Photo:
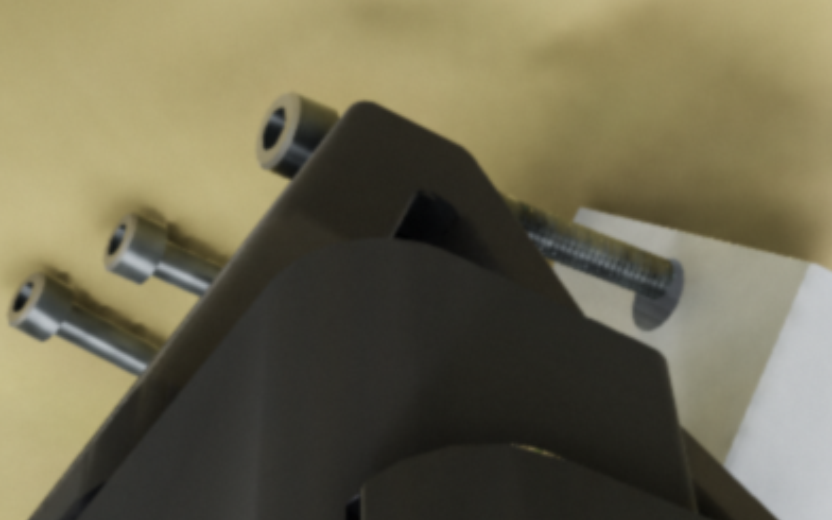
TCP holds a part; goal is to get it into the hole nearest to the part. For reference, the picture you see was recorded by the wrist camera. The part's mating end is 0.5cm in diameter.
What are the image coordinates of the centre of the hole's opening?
[657, 294]
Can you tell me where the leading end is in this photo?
[662, 280]
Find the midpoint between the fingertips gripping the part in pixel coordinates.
[391, 152]
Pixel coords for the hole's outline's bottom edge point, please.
[640, 330]
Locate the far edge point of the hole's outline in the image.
[638, 284]
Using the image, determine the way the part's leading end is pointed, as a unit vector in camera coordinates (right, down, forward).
[0.80, 0.31, 0.51]
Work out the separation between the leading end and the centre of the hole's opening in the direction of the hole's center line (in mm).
1.3
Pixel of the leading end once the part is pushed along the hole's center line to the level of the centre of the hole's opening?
[670, 284]
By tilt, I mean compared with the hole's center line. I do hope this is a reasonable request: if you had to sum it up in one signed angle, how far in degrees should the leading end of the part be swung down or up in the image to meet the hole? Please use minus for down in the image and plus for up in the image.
-4°
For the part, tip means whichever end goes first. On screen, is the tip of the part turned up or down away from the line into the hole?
up
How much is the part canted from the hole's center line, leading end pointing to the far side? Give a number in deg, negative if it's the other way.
5
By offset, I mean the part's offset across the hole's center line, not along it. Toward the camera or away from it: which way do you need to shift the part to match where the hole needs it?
Away
